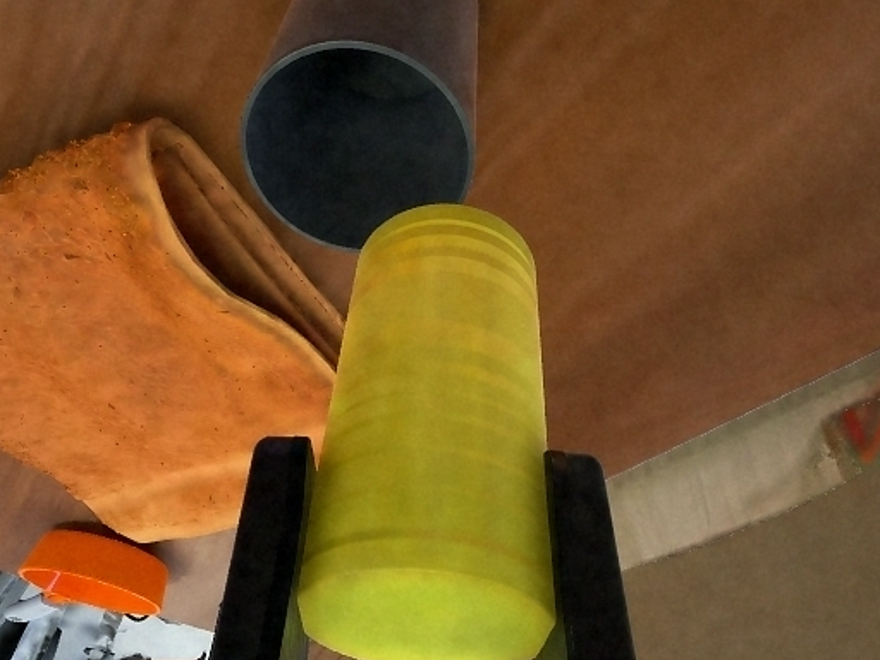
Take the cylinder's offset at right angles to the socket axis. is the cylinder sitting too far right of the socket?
yes

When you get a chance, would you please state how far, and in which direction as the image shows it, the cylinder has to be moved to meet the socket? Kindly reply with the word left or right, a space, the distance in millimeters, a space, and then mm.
left 18.4 mm

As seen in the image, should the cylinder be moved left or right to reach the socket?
Left

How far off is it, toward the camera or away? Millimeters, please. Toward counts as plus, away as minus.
-2.4 mm

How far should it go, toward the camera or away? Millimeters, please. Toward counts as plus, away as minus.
+2.4 mm

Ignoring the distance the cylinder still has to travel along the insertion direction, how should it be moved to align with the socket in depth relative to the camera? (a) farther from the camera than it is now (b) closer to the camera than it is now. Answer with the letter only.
b

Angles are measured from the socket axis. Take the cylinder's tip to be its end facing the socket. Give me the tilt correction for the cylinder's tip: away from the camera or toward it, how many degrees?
Toward the camera, 1.8°
